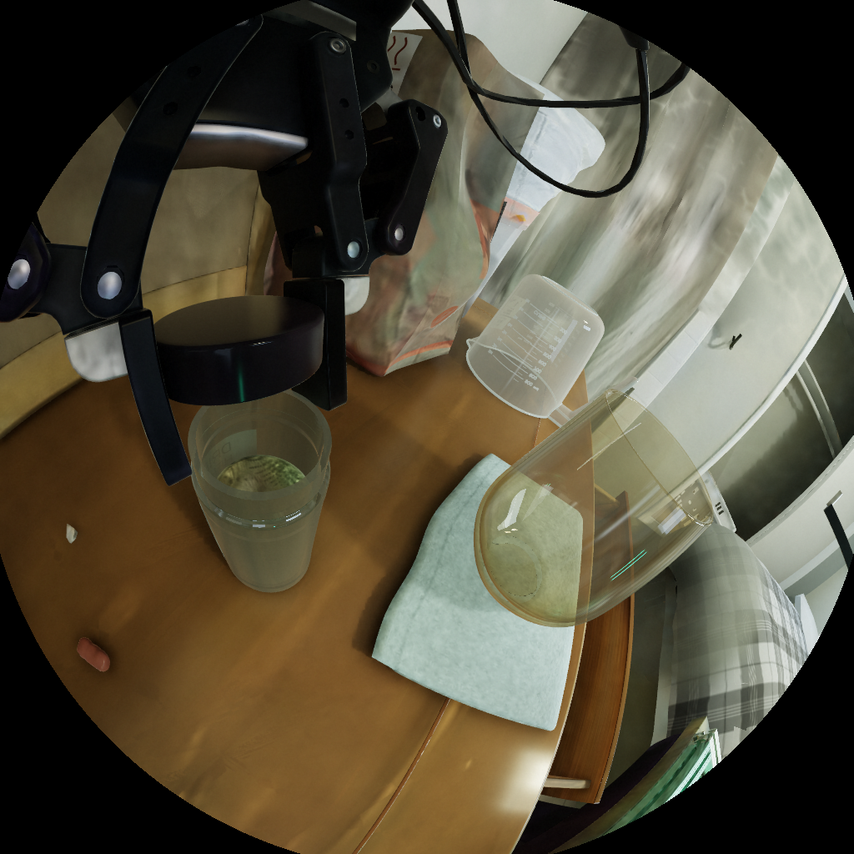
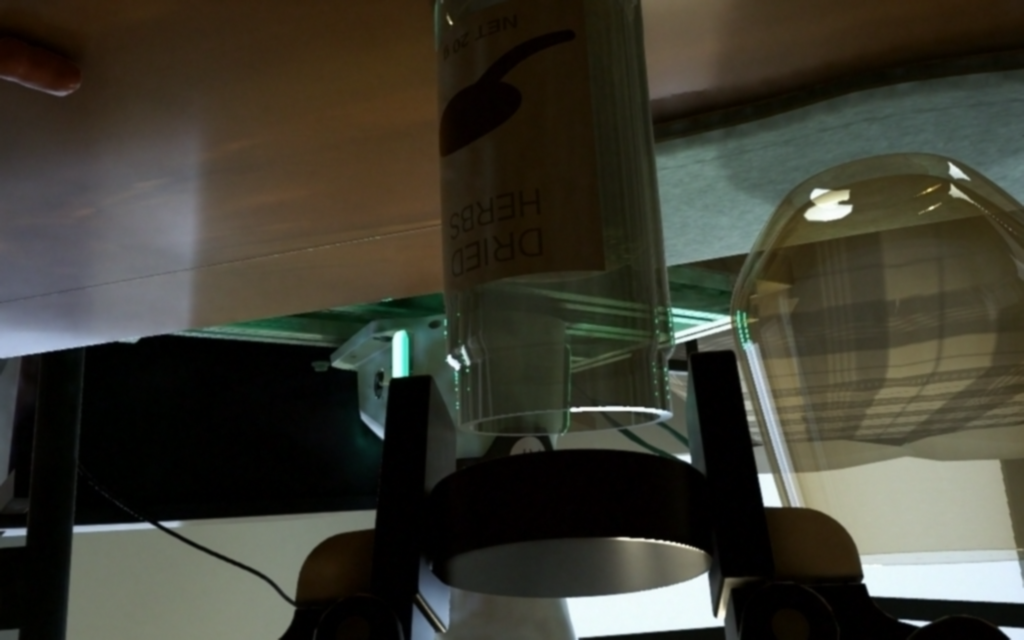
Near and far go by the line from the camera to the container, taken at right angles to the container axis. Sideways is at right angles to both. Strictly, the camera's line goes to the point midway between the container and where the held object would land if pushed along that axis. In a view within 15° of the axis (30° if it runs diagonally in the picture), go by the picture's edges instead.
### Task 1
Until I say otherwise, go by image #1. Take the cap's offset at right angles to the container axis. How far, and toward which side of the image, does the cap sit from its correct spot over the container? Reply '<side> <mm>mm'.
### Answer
left 5.8mm
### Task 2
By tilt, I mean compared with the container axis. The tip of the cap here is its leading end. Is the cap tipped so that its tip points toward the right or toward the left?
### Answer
Its tip points toward the right.
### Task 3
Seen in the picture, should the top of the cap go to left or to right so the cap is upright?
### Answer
right
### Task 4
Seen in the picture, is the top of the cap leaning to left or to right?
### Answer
left
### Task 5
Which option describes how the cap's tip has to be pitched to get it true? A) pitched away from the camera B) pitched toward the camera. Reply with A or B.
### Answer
A
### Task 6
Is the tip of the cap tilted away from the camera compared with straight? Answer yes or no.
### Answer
no
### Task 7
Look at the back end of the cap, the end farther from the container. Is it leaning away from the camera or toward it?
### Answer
Away
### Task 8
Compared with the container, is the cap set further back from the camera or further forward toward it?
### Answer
Further back
